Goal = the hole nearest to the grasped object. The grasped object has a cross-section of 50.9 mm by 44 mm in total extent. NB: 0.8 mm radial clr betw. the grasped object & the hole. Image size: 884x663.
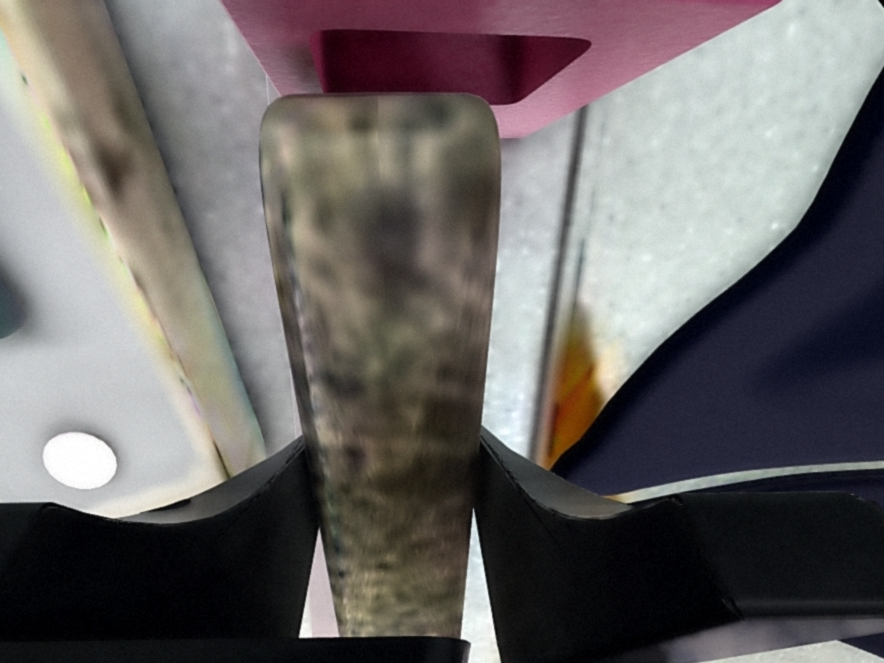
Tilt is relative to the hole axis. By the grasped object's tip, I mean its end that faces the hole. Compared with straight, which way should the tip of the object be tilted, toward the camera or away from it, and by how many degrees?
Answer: Away from the camera, 8.8°

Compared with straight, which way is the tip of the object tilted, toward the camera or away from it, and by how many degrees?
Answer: Toward the camera, 8.8°

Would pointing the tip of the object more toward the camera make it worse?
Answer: Yes

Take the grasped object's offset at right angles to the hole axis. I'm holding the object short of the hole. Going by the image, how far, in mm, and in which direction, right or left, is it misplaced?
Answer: 12.2 mm, left

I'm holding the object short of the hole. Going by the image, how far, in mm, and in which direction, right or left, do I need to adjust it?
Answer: 12.2 mm, right

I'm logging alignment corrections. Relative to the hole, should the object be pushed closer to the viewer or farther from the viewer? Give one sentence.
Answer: It should be pushed farther from the viewer.
